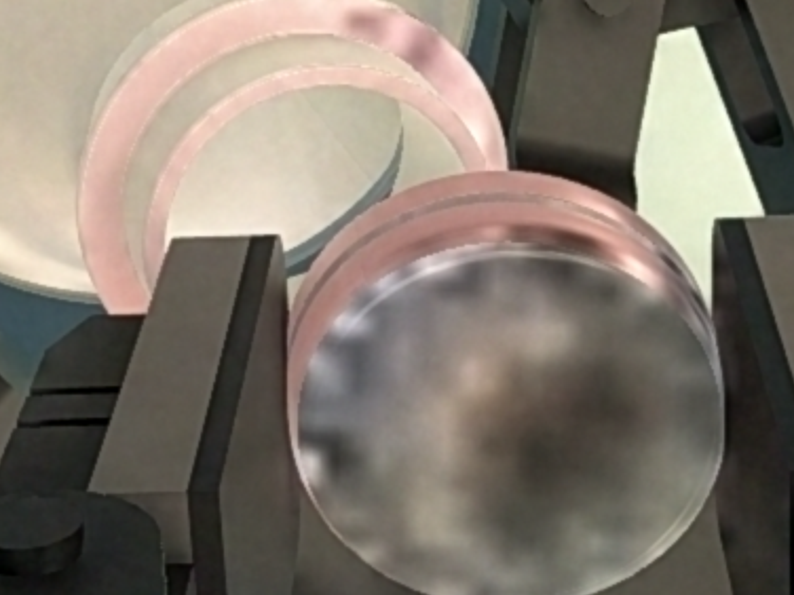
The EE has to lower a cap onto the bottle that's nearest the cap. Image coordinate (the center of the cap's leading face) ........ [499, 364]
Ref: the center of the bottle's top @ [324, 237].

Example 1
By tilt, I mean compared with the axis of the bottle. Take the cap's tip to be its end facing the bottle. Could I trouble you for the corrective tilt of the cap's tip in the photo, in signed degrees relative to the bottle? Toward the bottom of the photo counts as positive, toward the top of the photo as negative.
+5°
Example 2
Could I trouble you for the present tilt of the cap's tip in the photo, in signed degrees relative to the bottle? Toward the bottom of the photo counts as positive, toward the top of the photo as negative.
-5°
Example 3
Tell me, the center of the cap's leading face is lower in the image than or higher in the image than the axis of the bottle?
lower
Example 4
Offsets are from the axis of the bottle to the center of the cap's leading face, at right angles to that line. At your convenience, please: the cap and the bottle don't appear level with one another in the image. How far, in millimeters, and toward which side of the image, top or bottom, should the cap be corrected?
Toward the top, 5.2 mm
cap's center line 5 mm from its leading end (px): [500, 403]
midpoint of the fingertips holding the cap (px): [502, 408]
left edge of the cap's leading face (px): [282, 358]
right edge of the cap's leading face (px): [716, 370]
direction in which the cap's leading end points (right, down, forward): [0.02, -0.40, 0.92]
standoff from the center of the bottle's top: 12.1 mm
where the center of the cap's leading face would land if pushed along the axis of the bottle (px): [451, 294]
